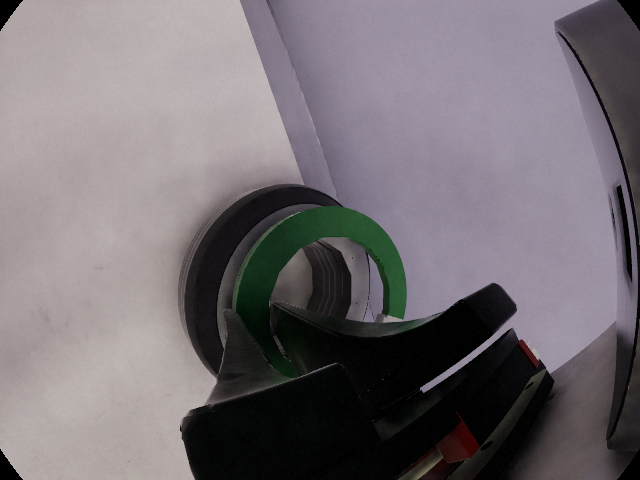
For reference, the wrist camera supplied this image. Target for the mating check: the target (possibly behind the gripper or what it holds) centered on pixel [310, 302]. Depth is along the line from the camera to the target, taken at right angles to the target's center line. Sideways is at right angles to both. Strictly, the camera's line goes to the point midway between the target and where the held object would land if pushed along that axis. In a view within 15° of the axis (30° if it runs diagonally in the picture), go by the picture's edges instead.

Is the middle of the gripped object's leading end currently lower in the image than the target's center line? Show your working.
Leading end at [328, 304], target at [310, 302]
Gap along the axis ≈ 18.0 mm
Pushed straight on, it lands at [310, 298]
Its miss has a component of 3.8 px toward the top of the picture
Scale that way ≈ 1.42 px/mm
Offset = 3.8 / 1.42 = 2.7 mm
Answer: No
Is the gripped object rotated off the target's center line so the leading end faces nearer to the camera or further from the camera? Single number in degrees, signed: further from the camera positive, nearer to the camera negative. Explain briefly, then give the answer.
If it were straight, the gripped object would be seen about 47° from end-on
It's seen about 33° from end-on
Its rear end leans 47 - 33 = 14° nearer to the camera, so its leading end points further from the camera
Answer: +14
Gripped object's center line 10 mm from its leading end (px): [336, 307]
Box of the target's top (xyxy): [213, 201, 370, 391]
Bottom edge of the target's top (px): [277, 392]
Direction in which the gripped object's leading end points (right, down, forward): [-0.49, 0.03, 0.87]
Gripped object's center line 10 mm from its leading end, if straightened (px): [339, 308]
